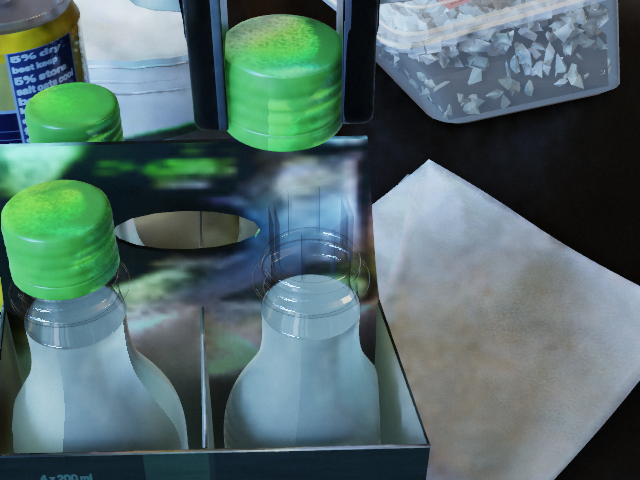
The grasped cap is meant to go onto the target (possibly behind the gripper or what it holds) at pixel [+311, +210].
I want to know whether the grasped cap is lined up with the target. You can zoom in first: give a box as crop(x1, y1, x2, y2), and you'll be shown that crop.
crop(140, 0, 530, 390)
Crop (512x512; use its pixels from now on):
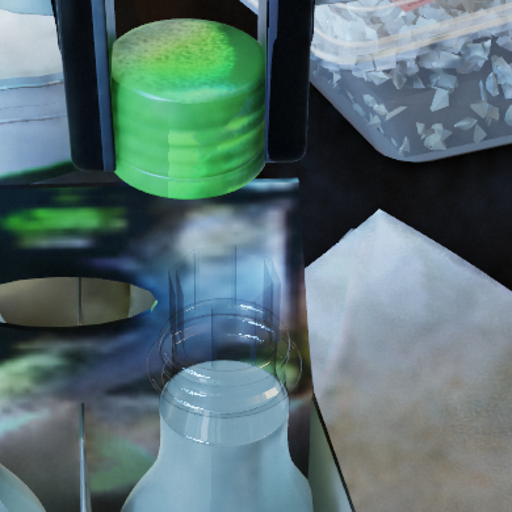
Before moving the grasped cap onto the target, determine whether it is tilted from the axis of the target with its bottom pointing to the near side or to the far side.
far side
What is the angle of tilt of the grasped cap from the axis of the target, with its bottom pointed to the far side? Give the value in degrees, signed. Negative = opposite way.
3
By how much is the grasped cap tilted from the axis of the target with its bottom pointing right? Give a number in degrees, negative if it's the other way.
-1
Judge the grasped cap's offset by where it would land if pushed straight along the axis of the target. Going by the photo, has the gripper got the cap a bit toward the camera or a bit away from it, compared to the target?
A bit toward the camera, 10.1 mm.
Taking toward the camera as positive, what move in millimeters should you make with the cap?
-10.1 mm
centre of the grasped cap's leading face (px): (186, 153)
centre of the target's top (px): (224, 276)
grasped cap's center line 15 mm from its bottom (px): (187, 70)
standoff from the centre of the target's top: 31.8 mm
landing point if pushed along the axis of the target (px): (189, 310)
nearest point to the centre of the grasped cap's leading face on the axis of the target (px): (224, 121)
